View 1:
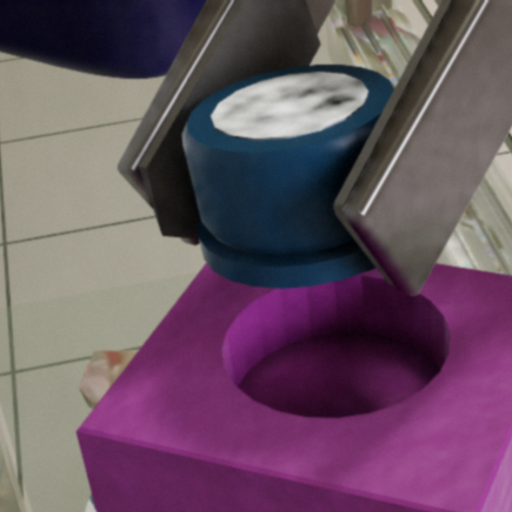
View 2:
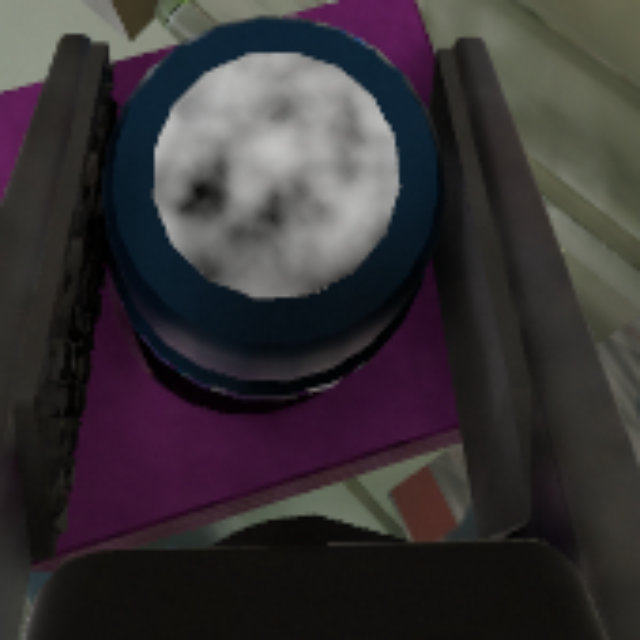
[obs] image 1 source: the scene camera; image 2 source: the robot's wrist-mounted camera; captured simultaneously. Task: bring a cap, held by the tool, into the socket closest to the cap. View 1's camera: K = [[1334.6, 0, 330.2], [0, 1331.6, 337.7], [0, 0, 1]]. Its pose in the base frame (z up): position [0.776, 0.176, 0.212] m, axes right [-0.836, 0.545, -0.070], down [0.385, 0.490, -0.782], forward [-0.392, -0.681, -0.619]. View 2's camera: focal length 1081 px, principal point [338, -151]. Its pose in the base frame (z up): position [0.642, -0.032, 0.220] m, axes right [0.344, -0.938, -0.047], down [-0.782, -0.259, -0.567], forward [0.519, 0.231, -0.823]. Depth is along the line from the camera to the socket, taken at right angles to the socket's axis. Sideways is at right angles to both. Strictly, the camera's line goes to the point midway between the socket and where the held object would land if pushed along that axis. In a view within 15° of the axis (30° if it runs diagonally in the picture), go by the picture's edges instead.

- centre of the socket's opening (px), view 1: [335, 341]
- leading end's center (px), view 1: [313, 229]
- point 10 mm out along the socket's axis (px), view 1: [332, 300]
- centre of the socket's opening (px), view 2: [253, 252]
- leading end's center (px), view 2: [269, 224]
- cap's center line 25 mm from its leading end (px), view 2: [277, 167]
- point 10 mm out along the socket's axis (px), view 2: [245, 233]
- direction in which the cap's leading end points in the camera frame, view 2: [-0.09, 0.54, 0.83]
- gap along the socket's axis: 23.1 mm
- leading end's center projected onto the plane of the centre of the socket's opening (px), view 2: [285, 267]
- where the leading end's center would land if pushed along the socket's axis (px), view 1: [322, 327]

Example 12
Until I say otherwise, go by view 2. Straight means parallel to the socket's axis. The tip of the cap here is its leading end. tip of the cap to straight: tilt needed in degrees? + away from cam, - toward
-4.5°

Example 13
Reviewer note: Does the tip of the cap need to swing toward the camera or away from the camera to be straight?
The tip needs to swing 4.5° toward the camera.

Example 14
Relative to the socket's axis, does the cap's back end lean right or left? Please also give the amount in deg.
right, 6.4°

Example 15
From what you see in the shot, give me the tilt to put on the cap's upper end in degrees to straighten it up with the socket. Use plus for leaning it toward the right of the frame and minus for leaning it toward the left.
-6.4°

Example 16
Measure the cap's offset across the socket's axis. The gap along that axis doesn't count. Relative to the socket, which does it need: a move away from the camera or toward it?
away

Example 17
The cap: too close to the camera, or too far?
Too close

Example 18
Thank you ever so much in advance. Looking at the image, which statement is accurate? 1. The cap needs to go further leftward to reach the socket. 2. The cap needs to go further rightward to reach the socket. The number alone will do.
1
